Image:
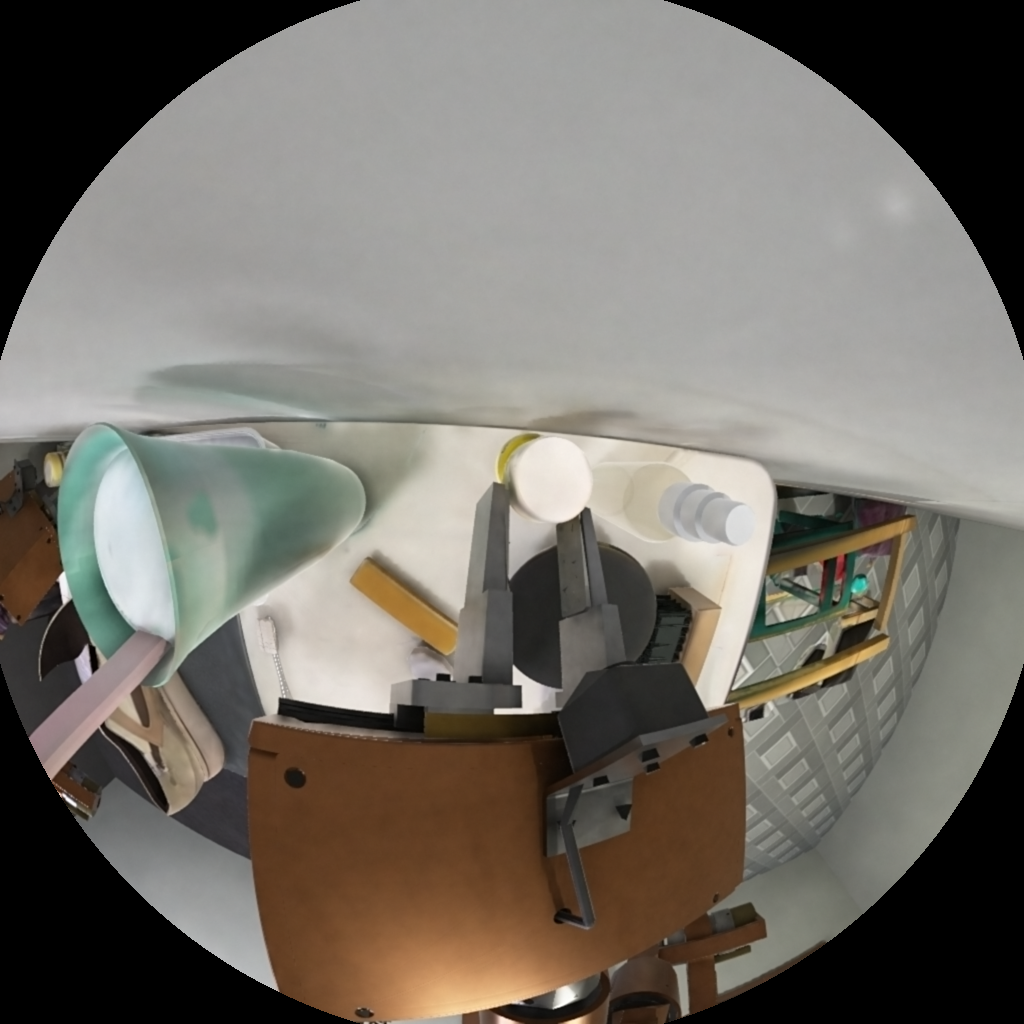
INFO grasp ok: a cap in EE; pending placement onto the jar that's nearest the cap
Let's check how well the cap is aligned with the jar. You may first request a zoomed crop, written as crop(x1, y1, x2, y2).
crop(480, 390, 630, 540)
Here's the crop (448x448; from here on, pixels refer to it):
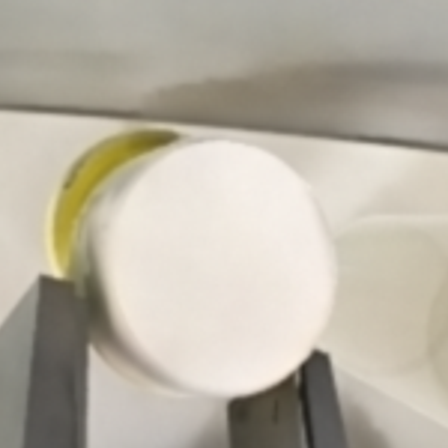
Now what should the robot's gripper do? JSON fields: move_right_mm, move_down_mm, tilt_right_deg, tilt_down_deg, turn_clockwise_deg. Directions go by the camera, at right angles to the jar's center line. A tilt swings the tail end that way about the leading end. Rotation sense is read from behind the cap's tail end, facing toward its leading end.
{"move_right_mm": -0.7, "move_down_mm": -4.9, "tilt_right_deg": -18, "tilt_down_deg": 7, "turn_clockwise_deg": 0}
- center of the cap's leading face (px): (181, 273)
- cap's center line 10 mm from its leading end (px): (215, 266)
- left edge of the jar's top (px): (73, 233)
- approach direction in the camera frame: [-0.02, -0.13, 0.99]
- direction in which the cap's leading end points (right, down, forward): [-0.33, 0.00, 0.94]
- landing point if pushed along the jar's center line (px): (166, 266)
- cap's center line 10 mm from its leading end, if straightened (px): (190, 277)
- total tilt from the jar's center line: 19°
